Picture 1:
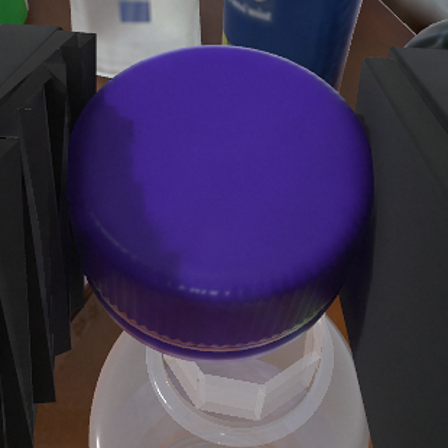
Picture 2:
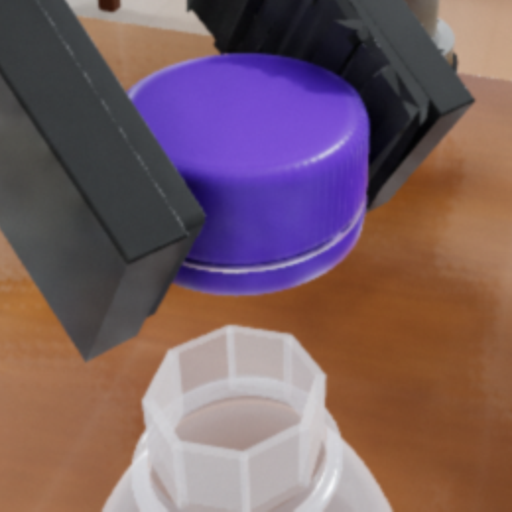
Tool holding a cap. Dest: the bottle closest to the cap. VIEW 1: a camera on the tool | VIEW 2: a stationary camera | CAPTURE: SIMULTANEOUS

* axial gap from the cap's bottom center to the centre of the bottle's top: 25.9 mm
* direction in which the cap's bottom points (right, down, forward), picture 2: [-0.08, 0.83, 0.56]
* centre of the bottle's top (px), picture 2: (236, 386)
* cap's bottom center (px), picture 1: (215, 237)
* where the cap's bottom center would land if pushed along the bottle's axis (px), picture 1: (211, 327)
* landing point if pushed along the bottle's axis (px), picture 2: (252, 358)
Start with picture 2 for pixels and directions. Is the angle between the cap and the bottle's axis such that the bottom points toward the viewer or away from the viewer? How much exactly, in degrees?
away, 0.5°
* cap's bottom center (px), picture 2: (247, 216)
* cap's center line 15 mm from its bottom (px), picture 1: (221, 159)
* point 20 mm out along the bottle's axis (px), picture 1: (254, 244)
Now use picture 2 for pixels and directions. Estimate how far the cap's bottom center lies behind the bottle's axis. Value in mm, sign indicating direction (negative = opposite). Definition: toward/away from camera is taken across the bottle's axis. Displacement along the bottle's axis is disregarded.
4.9
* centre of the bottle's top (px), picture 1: (244, 311)
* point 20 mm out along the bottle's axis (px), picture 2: (231, 277)
